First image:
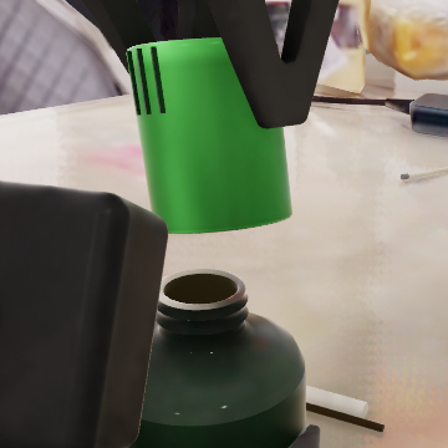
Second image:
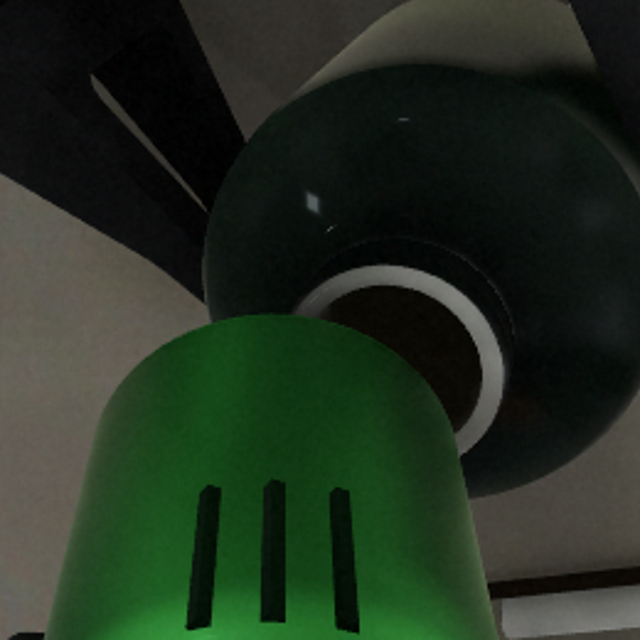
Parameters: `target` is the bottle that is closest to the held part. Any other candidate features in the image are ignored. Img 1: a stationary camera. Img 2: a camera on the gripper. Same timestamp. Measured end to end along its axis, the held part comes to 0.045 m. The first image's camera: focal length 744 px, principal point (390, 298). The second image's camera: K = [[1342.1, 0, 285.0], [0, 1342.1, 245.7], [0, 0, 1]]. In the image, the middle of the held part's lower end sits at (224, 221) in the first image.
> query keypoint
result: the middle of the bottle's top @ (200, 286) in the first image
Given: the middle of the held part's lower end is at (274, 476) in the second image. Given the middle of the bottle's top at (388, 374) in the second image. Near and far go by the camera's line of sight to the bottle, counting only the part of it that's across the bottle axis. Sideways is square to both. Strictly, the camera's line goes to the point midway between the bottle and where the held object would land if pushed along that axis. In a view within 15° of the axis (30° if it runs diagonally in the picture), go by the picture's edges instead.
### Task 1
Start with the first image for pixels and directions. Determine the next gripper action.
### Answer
Swing the held part's tail end 5° right and 14° towards the camera, pivoting on its leading end. Move the held part 7.1 mm left and 4.2 mm away from the camera. Then push it straight on.
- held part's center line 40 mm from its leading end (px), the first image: (204, 66)
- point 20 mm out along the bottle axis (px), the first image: (197, 220)
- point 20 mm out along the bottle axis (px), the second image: (354, 456)
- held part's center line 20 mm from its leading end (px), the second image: (272, 607)
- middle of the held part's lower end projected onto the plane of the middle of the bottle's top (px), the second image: (320, 389)
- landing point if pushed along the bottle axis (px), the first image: (226, 291)
